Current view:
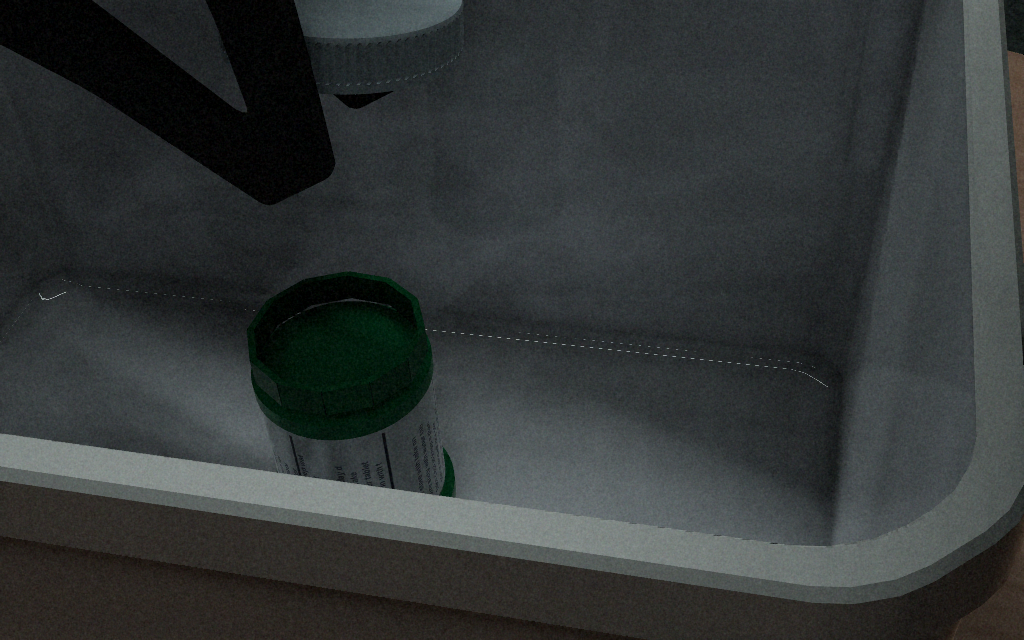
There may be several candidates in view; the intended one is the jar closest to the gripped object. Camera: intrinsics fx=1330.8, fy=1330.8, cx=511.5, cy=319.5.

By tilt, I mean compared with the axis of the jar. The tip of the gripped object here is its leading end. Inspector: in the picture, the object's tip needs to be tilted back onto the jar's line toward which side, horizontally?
Right

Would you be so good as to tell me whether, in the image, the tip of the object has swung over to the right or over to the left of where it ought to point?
It has swung 8° over to the left.

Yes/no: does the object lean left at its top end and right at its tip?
no

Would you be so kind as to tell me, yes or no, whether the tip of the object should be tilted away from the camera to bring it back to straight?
Yes

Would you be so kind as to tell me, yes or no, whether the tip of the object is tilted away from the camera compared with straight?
No

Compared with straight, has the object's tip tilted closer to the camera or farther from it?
Closer to the camera.

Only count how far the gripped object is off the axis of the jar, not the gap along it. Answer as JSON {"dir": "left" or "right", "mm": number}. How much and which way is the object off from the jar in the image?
{"dir": "right", "mm": 10}

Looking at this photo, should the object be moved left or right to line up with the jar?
It should be moved left.

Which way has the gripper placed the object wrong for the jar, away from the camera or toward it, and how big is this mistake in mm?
Away from the camera, 4 mm.
